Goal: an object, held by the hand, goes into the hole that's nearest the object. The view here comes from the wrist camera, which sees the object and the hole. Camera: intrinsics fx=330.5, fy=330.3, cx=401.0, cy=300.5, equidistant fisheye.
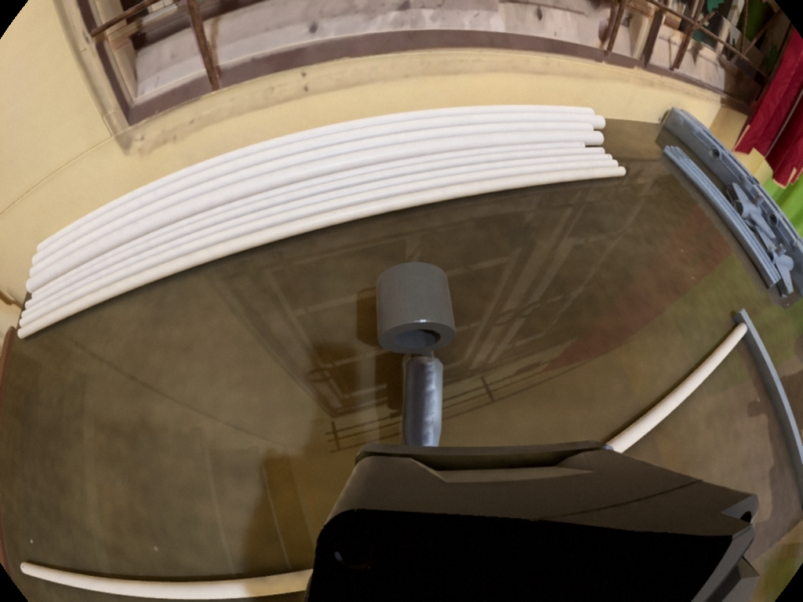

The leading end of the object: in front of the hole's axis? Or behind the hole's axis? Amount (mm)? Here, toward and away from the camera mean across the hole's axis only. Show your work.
Leading end at (423, 358), hole at (417, 339)
Gap along the axis ≈ 8.7 mm
Pushed straight in, it lands at (421, 340)
Its miss has a component of 1.8 px away from the viewer
Scale that way ≈ 0.89 px/mm
Offset = 1.8 / 0.89 = 2.0 mm
Answer: behind, 2.0 mm

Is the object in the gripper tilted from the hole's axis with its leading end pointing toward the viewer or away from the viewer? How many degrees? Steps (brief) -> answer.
If it were straight, the object would be seen about 70° from end-on
It's seen about 83° from end-on
Its back end leans 83 - 70 = 13° away from the viewer, so its leading end points toward the viewer
Answer: toward, 13°

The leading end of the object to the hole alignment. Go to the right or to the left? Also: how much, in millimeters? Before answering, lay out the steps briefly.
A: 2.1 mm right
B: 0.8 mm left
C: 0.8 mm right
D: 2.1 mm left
Leading end at (423, 358), hole at (417, 339)
Gap along the axis ≈ 8.7 mm
Pushed straight in, it lands at (421, 340)
Its miss has a component of 4.6 px to the right
Scale that way ≈ 2.23 px/mm
Offset = 4.6 / 2.23 = 2.1 mm
Answer: D

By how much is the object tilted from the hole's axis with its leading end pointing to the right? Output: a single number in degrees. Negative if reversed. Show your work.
Leading end at (423, 358)
30 mm back along its center line: (422, 426)
If it were straight, that would be at (430, 425)
The difference has a component of 8.1 px to the left
At about 2.38 px/mm, that's 8.1 / 2.38 = 3.4 mm
Its back end leans asin(3.4 / 30) = 7° that way, so its leading end points to the right
Answer: 7

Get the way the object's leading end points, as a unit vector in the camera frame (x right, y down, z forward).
[0.03, -0.95, 0.30]

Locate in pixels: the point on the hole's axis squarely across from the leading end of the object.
(418, 357)
